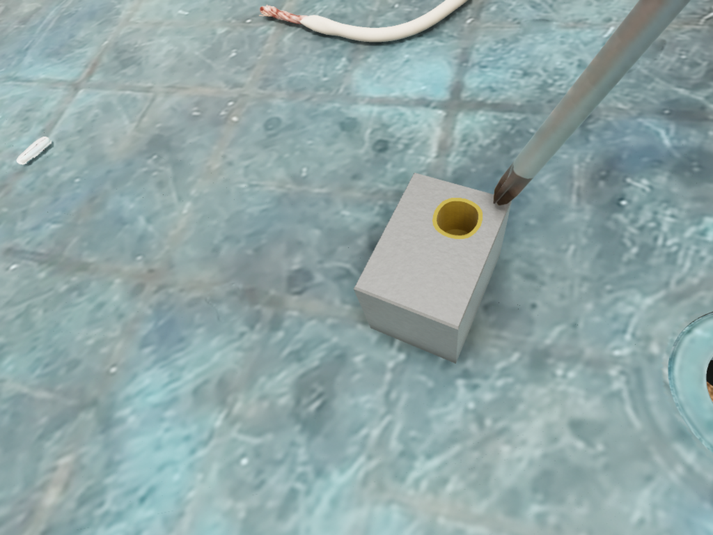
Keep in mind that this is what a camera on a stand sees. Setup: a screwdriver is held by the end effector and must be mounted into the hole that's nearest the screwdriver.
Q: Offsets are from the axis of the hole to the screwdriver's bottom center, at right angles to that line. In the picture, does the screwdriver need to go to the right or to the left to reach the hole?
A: It needs to go to the left.
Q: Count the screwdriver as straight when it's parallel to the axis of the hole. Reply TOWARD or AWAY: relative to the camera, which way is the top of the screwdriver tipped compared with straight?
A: AWAY
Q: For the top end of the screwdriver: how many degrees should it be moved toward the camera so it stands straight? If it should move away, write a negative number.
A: +5°
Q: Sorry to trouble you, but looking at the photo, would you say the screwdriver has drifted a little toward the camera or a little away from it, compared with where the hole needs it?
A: away
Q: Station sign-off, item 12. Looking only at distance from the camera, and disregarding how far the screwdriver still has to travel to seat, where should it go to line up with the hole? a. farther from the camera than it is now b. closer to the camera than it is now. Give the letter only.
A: b
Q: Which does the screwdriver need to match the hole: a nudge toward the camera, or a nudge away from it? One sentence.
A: It needs a nudge toward the camera.
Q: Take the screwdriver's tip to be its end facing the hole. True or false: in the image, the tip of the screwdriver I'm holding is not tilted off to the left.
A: False
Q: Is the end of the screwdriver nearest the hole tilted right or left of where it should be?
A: left
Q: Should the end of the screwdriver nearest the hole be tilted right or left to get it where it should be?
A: right
